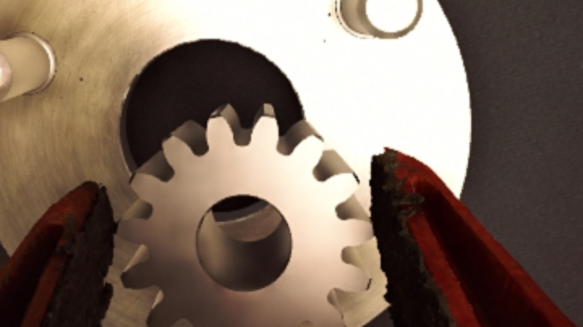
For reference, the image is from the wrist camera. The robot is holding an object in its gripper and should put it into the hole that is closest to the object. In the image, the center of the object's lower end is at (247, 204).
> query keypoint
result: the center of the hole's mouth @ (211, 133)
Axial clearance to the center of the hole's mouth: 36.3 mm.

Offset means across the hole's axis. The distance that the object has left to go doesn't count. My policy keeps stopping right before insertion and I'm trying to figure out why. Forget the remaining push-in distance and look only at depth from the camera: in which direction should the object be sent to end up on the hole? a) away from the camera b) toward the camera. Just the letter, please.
b

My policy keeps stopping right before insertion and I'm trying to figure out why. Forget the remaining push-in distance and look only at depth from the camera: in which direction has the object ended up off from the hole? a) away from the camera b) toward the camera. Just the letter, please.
a

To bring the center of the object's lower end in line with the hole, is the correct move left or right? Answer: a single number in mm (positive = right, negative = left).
-11.7

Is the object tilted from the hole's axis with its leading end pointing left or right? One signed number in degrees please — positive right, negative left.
1

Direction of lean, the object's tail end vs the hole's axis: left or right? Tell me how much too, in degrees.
left, 1°

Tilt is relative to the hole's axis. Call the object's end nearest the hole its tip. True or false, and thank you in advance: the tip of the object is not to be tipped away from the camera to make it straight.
True

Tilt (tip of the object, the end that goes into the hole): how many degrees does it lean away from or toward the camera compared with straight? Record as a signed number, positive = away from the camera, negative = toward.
7°
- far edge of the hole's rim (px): (193, 221)
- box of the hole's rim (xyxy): [119, 40, 305, 222]
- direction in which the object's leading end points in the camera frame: [0.06, 0.00, 1.00]
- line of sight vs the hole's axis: 15°
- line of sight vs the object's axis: 14°
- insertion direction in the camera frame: [0.06, -0.12, 0.99]
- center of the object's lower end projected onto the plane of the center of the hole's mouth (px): (251, 155)
